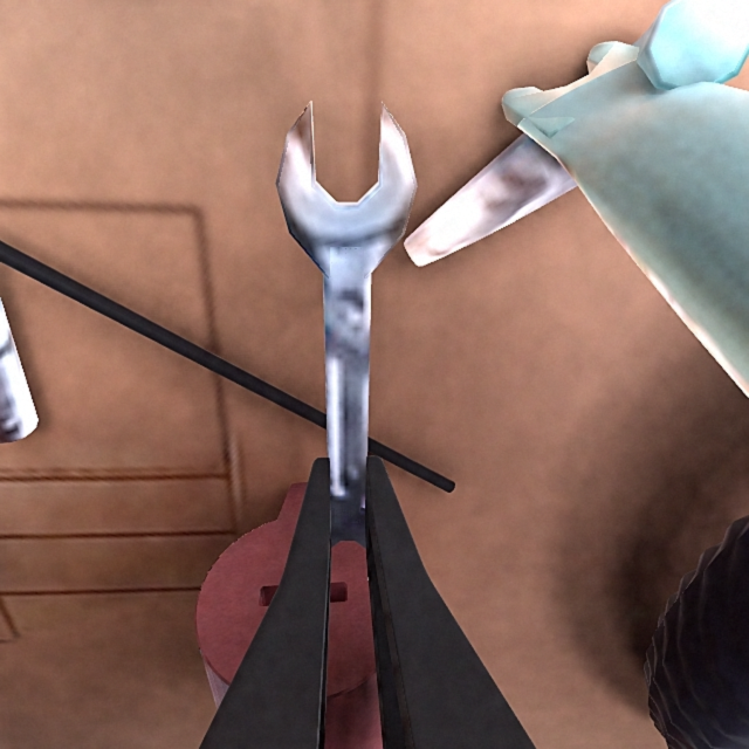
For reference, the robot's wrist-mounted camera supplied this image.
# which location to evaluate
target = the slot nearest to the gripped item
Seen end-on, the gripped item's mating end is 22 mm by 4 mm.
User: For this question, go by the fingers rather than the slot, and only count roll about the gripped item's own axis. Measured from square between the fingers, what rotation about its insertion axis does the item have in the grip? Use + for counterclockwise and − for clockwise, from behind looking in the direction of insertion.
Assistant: -3°
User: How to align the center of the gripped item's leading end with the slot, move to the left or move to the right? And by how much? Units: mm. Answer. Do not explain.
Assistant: left, 12 mm
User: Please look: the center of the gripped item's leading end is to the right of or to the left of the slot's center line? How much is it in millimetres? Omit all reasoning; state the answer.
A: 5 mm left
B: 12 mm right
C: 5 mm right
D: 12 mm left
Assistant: B
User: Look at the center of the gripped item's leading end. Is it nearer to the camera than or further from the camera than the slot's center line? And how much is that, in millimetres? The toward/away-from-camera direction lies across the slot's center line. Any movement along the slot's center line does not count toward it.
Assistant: nearer, 4 mm
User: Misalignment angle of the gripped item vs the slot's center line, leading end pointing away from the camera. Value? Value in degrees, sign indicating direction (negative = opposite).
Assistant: -3
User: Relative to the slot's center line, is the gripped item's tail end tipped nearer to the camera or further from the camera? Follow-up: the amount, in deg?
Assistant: further, 3 deg
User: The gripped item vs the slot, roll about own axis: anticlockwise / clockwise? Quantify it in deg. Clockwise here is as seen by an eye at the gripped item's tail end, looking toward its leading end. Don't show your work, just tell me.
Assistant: clockwise, 2 deg
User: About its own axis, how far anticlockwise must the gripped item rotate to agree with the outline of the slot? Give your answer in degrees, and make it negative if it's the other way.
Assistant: +2
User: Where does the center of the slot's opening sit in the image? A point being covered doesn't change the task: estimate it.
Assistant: (303, 593)
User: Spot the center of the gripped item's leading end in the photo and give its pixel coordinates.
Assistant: (347, 575)
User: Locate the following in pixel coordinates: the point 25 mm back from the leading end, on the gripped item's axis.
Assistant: (347, 506)
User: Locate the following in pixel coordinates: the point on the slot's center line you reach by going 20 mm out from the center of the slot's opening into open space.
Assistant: (299, 546)
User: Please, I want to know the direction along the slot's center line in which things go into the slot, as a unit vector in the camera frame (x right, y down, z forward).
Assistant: [-0.01, 0.83, 0.55]
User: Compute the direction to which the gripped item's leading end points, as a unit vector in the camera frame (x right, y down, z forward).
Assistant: [-0.02, 0.86, 0.52]
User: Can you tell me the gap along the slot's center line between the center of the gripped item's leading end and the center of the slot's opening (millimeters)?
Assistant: 11 mm
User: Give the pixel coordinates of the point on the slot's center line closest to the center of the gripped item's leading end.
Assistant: (301, 567)
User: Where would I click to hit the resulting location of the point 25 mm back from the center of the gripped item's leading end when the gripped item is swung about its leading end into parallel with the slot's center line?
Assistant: (346, 509)
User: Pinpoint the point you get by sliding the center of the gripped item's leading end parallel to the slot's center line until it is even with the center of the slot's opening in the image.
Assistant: (348, 601)
